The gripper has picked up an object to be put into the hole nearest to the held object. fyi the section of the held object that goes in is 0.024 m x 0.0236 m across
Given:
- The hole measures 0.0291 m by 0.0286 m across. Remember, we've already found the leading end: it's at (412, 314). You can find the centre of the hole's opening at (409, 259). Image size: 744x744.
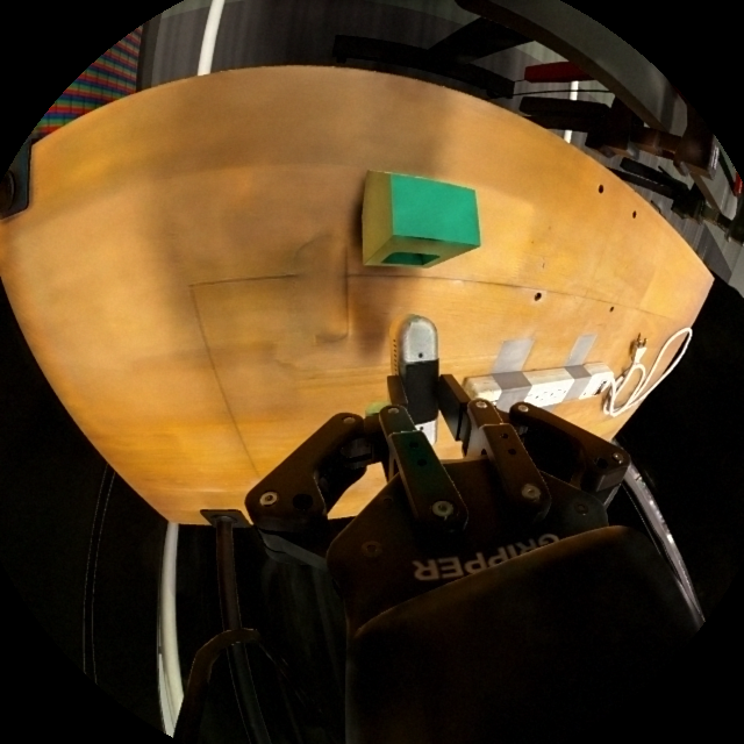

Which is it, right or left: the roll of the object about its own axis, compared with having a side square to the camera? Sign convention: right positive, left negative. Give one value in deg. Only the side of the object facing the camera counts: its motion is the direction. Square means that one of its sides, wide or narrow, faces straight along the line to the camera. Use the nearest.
17
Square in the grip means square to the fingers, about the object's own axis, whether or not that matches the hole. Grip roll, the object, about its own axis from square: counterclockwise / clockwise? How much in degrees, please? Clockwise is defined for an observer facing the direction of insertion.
7° clockwise
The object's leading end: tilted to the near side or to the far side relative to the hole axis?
near side
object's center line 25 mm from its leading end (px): (413, 357)
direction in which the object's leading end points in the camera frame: [-0.07, -0.96, -0.28]
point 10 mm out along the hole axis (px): (410, 276)
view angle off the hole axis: 77°
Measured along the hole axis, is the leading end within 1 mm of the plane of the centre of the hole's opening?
no
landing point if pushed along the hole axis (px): (410, 259)
